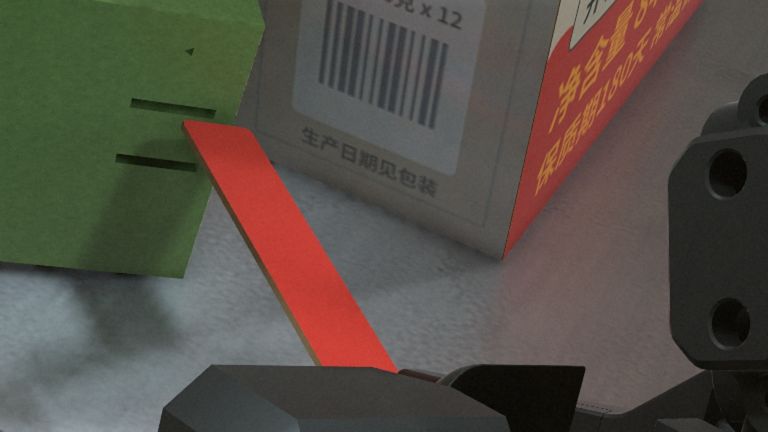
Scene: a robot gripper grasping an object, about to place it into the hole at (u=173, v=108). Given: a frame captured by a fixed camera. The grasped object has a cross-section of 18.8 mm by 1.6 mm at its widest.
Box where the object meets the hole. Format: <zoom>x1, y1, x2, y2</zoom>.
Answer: <zoom>60, 40, 380, 360</zoom>
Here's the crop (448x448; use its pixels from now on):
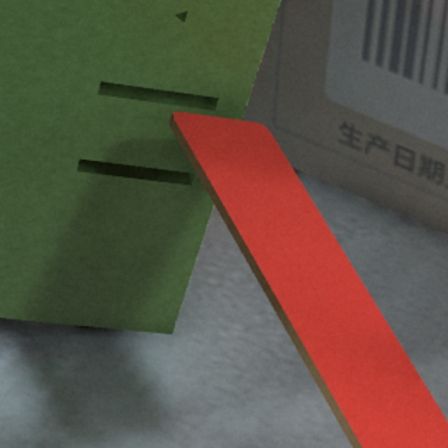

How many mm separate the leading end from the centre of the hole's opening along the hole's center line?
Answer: 8 mm

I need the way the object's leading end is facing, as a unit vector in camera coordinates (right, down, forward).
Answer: [-0.44, -0.67, 0.60]

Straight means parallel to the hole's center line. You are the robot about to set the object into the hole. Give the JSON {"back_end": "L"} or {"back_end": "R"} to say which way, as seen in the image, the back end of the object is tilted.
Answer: {"back_end": "R"}

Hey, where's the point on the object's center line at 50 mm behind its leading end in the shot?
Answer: (342, 333)

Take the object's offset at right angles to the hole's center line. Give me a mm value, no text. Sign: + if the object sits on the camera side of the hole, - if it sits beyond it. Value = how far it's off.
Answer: -1

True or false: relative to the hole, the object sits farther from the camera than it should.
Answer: True

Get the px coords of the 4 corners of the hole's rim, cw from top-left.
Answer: (100, 81), (218, 98), (214, 110), (97, 94)

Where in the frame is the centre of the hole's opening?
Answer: (158, 96)

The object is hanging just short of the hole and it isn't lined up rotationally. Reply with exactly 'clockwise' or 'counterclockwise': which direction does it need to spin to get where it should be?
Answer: counterclockwise

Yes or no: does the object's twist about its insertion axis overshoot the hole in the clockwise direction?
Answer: Yes

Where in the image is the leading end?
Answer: (216, 120)

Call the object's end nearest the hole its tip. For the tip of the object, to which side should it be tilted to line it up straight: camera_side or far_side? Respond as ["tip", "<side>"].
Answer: ["tip", "far_side"]

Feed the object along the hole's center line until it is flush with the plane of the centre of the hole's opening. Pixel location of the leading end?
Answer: (209, 93)
